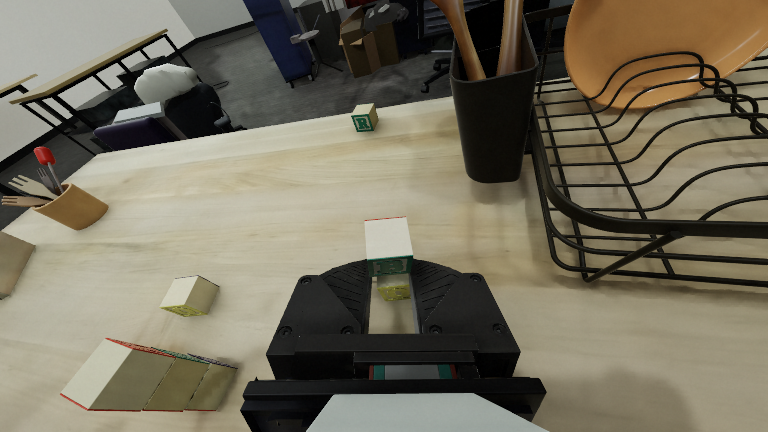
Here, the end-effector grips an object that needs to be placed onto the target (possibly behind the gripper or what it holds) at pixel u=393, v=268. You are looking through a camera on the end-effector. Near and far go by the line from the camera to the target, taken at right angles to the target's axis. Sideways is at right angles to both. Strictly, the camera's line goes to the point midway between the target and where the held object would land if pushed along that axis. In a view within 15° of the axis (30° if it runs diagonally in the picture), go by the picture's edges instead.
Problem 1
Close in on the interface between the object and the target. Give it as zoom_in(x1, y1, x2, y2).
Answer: zoom_in(320, 200, 420, 300)
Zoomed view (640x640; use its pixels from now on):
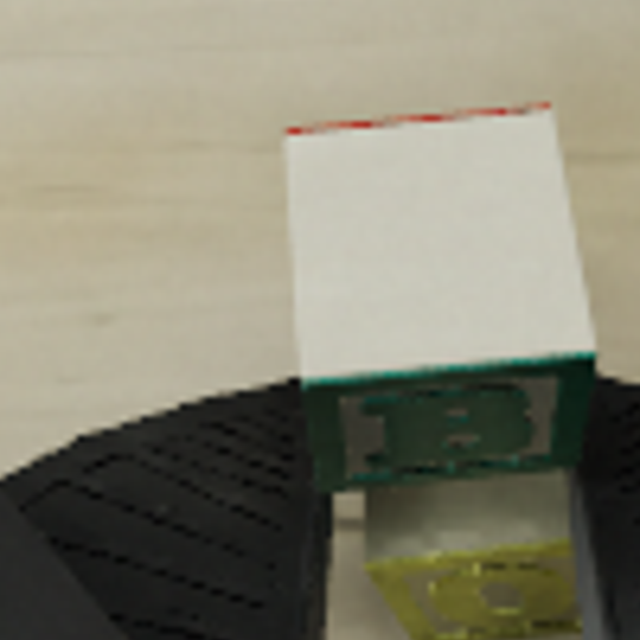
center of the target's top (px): (473, 440)
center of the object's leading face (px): (434, 359)
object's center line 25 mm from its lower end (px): (433, 256)
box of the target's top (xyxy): [360, 321, 599, 568]
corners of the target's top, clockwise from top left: (361, 351), (578, 321), (599, 541), (360, 568)
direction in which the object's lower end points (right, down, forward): [0.02, 0.56, 0.83]
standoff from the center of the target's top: 20 mm
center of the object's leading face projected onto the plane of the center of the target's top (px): (471, 438)
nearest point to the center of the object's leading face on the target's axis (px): (436, 362)
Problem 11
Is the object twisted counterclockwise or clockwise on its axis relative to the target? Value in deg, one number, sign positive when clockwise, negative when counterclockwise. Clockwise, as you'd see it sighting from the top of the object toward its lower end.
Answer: -4
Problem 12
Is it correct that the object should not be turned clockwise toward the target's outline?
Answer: No
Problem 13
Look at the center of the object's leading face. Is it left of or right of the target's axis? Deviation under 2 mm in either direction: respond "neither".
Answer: neither
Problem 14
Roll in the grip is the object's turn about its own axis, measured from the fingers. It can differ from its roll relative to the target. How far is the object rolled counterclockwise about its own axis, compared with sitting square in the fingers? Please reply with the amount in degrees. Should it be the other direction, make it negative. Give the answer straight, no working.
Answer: 5
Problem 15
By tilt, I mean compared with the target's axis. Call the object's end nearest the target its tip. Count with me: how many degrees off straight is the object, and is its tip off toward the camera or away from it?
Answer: 9 degrees, away from the camera.
